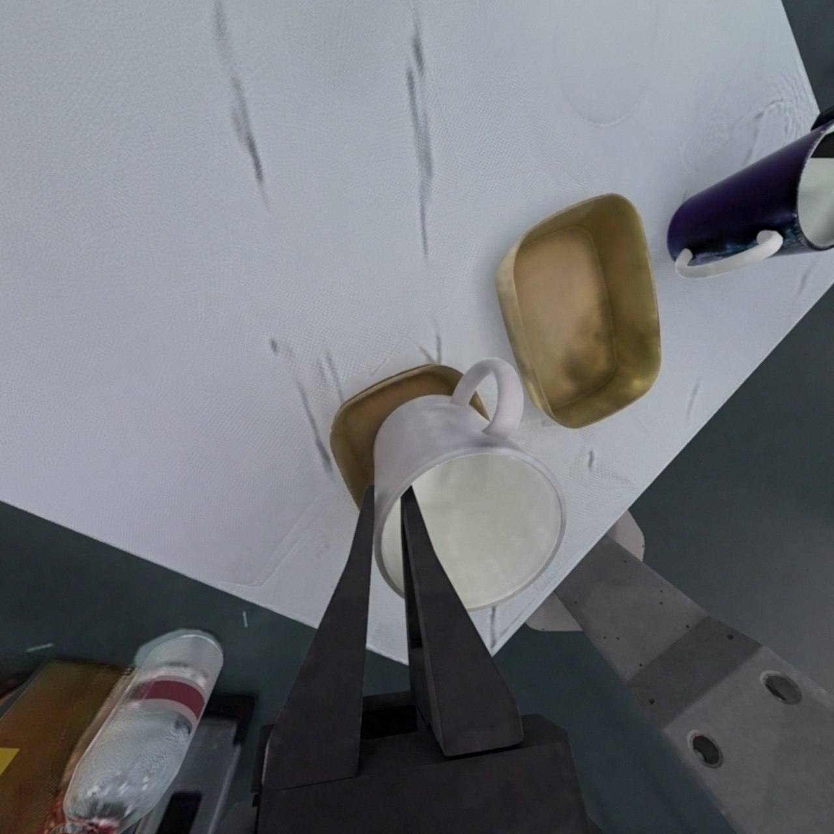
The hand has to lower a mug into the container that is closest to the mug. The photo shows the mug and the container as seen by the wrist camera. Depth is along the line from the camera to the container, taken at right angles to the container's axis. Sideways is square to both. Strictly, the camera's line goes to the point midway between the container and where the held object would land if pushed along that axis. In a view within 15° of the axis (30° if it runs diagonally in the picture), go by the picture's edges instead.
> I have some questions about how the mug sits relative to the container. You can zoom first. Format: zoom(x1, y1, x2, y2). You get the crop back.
zoom(100, 230, 610, 740)
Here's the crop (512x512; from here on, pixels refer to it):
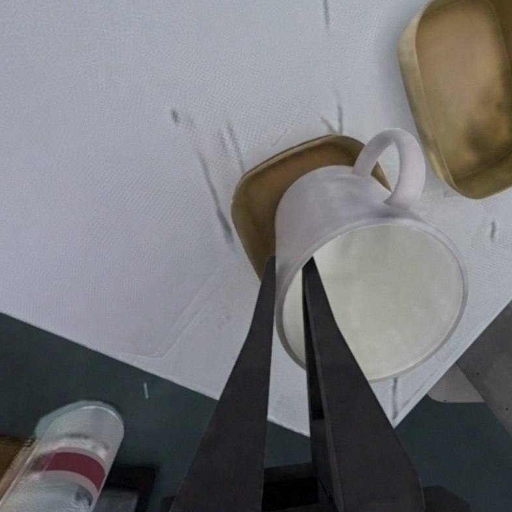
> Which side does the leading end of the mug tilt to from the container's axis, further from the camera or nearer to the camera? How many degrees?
Nearer, 0.6 degrees
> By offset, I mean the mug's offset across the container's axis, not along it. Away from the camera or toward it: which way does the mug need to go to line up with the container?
away
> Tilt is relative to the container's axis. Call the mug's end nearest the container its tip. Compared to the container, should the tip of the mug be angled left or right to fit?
Left.
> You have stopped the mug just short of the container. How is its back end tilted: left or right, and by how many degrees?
Left, 3.8°
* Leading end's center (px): (334, 223)
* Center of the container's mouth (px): (334, 252)
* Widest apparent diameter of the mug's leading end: 119 px
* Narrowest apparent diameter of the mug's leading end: 107 px
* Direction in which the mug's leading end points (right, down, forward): [-0.15, -0.30, 0.94]
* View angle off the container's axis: 31.1 degrees
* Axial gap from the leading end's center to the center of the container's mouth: 9.5 mm
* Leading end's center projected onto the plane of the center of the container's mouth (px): (331, 218)
